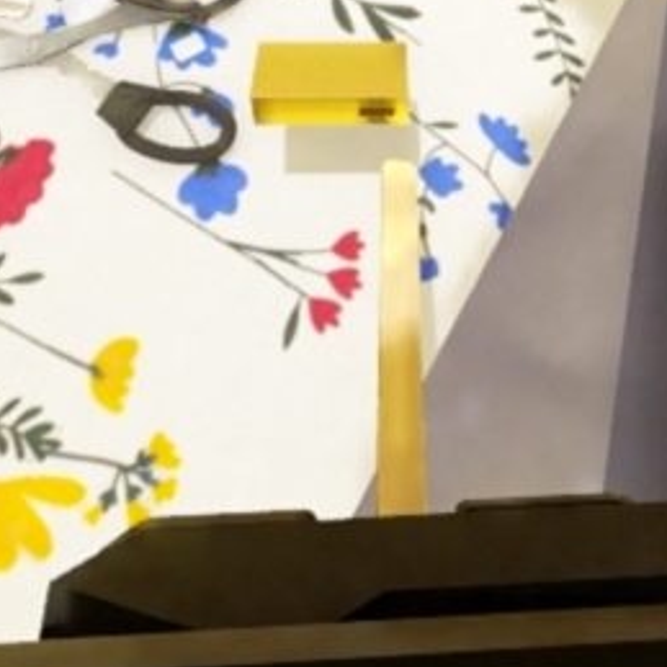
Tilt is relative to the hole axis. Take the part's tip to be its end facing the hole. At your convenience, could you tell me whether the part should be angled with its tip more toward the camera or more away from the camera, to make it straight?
Toward
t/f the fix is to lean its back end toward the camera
false
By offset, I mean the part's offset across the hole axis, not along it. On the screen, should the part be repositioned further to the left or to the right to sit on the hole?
It should be repositioned further to the left.
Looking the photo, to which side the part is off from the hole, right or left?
Right
